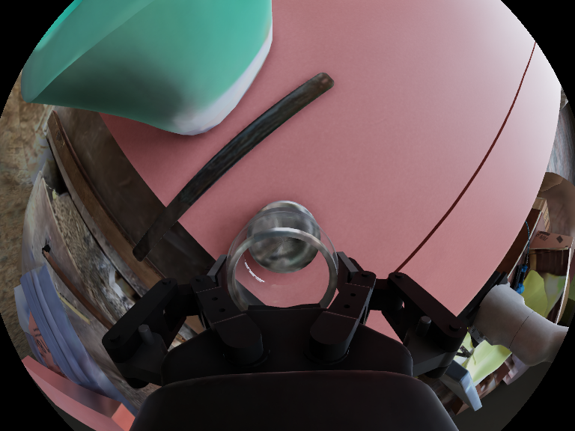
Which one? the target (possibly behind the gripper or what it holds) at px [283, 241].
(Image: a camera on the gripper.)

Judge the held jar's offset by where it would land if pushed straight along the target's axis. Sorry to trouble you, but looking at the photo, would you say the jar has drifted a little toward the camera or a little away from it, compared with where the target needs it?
away
